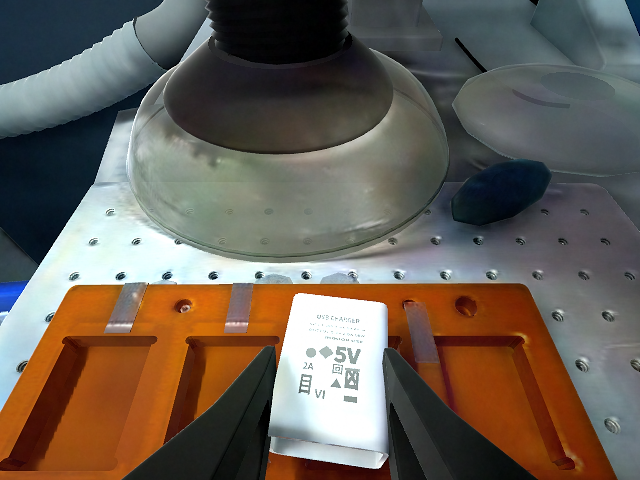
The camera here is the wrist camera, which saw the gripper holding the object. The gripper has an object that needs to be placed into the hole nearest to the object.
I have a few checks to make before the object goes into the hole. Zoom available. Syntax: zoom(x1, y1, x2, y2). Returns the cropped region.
zoom(150, 160, 470, 480)
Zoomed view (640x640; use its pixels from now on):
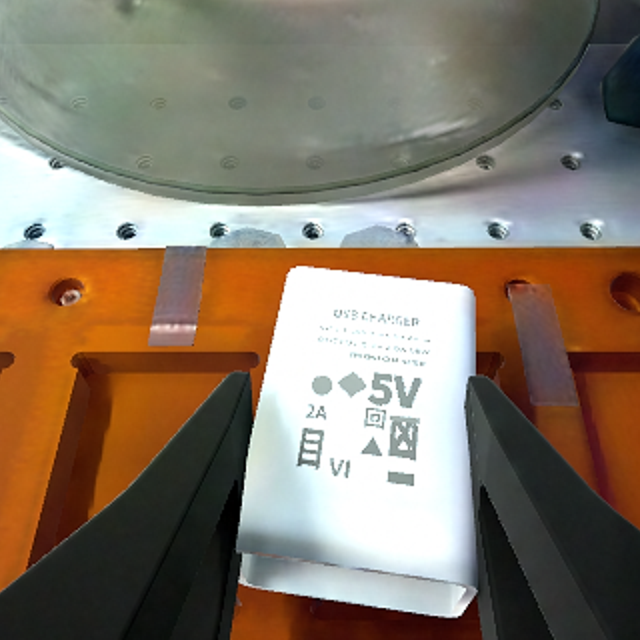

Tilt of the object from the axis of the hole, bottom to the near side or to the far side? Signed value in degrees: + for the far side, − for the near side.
-1

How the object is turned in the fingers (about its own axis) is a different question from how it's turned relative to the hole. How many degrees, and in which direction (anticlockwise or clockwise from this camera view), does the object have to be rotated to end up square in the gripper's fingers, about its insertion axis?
6°, anticlockwise

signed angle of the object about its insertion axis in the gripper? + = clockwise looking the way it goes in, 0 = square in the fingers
+6°

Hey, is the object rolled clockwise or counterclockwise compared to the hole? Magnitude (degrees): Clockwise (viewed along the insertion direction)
8 deg clockwise

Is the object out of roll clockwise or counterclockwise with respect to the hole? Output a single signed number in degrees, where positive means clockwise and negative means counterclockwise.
+8
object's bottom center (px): [363, 452]
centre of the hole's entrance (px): [417, 470]
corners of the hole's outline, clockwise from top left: [316, 350], [502, 350], [547, 622], [310, 622]
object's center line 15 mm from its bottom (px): [366, 419]
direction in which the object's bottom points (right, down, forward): [-0.01, 0.66, 0.75]
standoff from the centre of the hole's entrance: 8.3 mm
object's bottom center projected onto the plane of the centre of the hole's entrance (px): [361, 467]
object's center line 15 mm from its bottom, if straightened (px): [365, 420]
